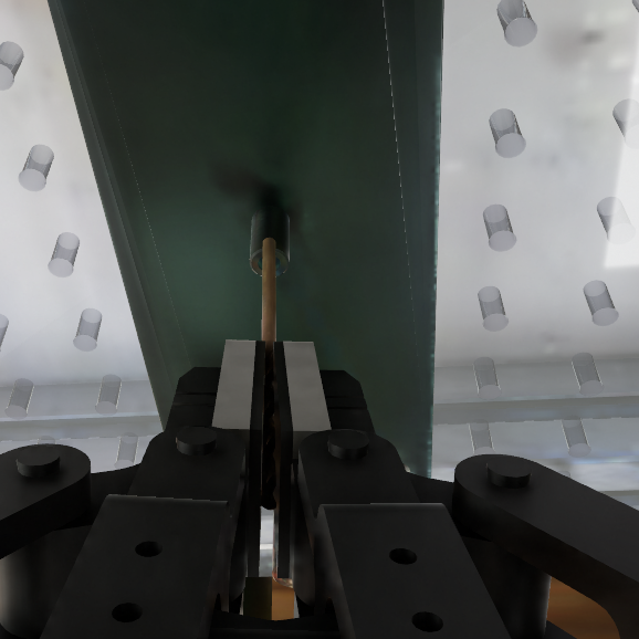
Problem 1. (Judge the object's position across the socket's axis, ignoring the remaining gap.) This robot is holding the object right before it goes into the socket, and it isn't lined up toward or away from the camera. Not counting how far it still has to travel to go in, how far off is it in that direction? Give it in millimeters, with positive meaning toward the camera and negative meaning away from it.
+8.1 mm

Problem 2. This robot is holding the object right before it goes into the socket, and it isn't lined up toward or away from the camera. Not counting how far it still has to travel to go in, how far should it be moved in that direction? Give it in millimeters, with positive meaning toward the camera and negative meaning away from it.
-8.1 mm

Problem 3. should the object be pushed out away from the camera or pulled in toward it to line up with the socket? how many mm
pushed out away from the camera, 8.1 mm
